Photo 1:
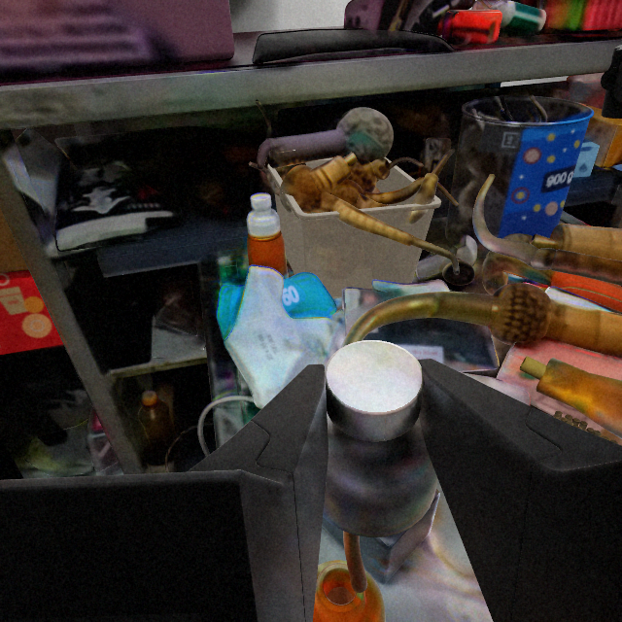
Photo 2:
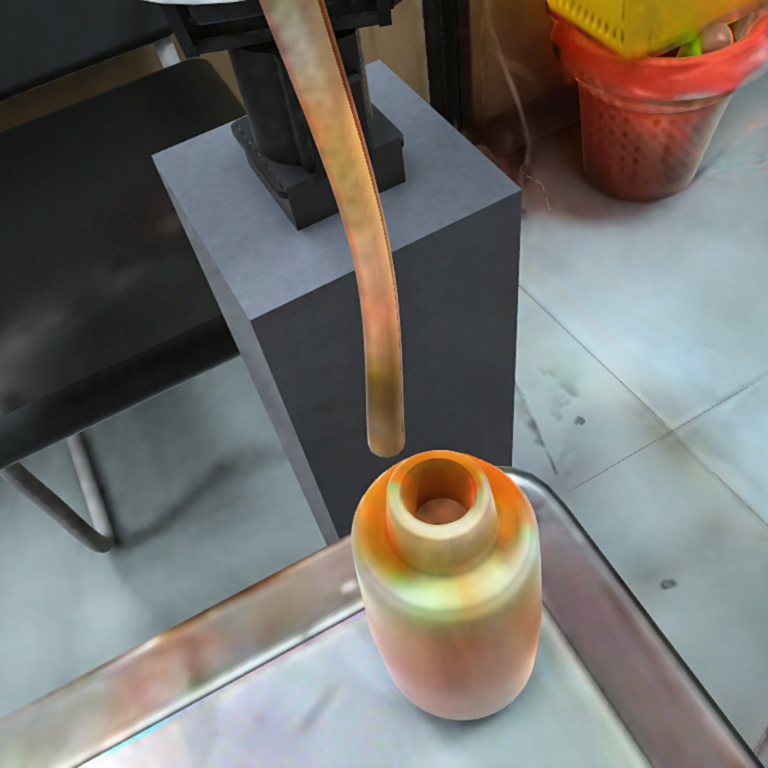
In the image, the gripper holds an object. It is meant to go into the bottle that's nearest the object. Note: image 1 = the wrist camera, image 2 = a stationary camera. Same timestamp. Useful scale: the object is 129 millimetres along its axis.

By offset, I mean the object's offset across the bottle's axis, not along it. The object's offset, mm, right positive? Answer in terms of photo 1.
8.0 mm

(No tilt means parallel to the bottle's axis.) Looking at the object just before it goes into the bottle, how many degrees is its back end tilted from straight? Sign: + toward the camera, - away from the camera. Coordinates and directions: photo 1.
+5°

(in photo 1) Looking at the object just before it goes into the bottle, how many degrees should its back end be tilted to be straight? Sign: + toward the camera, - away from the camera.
-5°

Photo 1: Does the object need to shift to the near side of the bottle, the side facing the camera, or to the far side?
far

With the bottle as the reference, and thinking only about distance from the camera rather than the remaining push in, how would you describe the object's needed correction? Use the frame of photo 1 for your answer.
Further from the camera

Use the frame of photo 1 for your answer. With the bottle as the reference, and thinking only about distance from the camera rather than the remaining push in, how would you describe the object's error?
Closer to the camera than the target
